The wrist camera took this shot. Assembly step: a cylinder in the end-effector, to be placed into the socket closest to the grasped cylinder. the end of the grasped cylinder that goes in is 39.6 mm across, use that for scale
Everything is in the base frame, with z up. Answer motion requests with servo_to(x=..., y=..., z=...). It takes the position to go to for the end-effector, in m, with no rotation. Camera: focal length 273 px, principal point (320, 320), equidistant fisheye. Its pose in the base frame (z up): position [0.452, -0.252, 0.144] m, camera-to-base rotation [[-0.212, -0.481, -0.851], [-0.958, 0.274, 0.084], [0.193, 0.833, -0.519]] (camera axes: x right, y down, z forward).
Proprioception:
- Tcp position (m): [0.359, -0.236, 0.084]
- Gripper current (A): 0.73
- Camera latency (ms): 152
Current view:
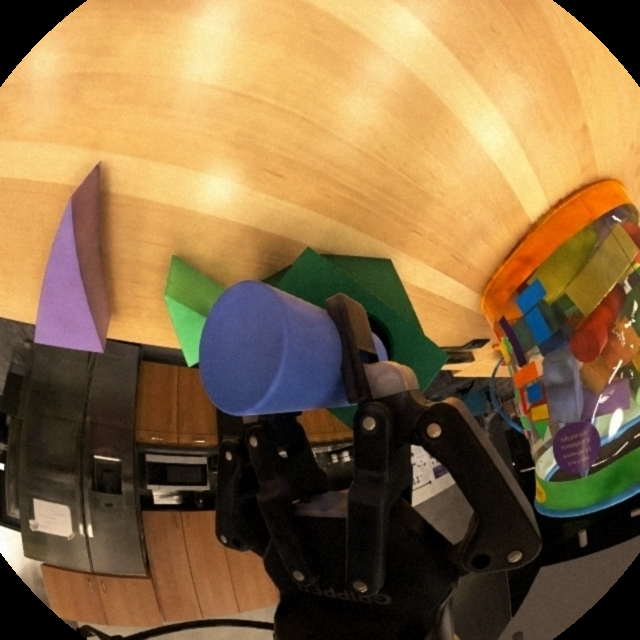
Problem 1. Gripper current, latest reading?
0.73 A

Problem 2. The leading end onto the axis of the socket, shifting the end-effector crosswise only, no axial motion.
servo_to(x=0.362, y=-0.239, z=0.077)
